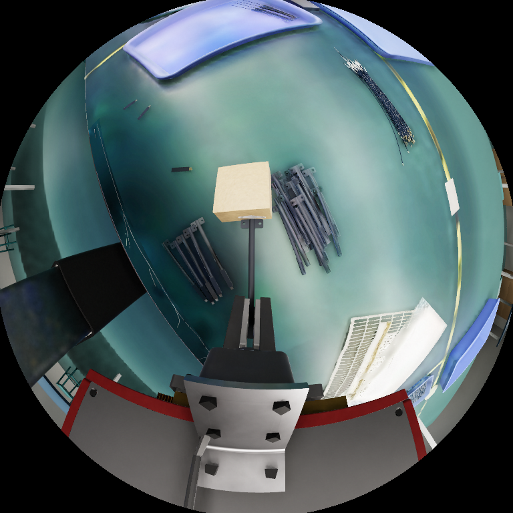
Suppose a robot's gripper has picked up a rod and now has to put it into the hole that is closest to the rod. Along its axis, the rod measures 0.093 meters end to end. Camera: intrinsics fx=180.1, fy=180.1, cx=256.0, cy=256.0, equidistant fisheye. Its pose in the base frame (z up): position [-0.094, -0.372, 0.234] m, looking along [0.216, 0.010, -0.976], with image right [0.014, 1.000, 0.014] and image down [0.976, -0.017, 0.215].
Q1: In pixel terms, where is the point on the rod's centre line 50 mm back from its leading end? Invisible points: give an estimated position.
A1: [251, 282]

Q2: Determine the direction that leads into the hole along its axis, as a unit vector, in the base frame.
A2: [-0.91, 0.03, -0.41]

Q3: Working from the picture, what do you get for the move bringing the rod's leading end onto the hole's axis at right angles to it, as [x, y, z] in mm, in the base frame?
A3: [1.4, -0.2, -3.3]

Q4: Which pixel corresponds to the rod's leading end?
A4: [252, 219]

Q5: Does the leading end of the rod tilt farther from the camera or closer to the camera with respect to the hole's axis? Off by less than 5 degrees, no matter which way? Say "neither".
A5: neither

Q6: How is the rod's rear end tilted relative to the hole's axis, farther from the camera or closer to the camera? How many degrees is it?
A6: Farther, 1 degree

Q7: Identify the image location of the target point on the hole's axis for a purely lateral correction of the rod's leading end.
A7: [251, 221]

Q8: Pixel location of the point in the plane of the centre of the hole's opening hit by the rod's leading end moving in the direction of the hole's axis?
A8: [252, 215]

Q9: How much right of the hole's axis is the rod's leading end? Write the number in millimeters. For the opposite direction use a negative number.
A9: +0.2

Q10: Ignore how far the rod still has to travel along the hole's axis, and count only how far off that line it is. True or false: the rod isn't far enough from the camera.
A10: True

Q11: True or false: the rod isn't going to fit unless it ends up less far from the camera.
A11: False

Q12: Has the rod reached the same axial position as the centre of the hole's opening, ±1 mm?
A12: No

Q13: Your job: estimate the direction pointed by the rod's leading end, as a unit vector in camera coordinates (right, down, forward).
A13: [0.01, -0.98, 0.18]

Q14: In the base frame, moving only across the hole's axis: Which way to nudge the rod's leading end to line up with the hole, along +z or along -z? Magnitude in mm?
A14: Hard to tell from this view: probably between 7.0 mm -z and 3.0 mm +z. I'd look again from closer, or from another side.

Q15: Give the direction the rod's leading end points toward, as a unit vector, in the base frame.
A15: [-0.92, 0.02, -0.38]

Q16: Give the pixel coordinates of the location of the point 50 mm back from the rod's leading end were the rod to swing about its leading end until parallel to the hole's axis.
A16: [251, 282]

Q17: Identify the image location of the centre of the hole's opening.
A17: [251, 217]
